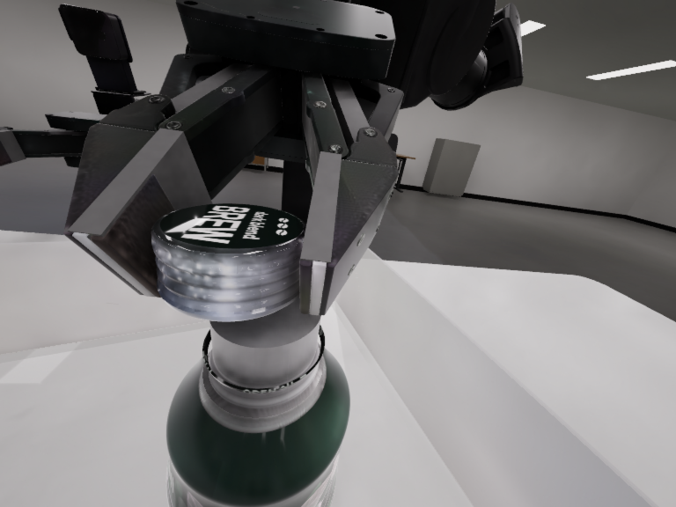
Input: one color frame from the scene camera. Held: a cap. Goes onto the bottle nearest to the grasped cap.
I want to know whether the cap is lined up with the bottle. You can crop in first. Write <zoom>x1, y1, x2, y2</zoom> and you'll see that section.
<zoom>40, 170, 370, 500</zoom>
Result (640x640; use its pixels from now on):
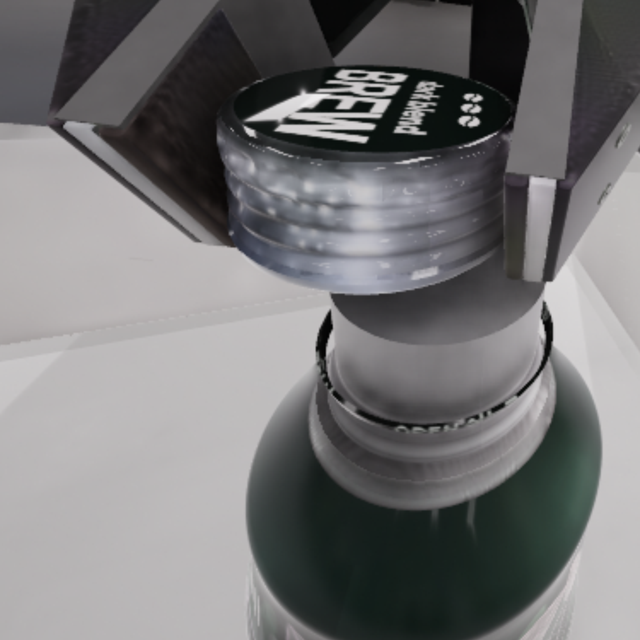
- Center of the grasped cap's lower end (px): (389, 214)
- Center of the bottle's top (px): (444, 264)
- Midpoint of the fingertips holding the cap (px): (350, 220)
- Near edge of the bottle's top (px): (449, 345)
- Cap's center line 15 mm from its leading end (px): (386, 120)
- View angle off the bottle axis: 51°
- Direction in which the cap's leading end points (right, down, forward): [-0.14, 0.90, 0.42]
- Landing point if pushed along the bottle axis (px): (390, 265)
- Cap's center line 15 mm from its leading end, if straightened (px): (386, 121)
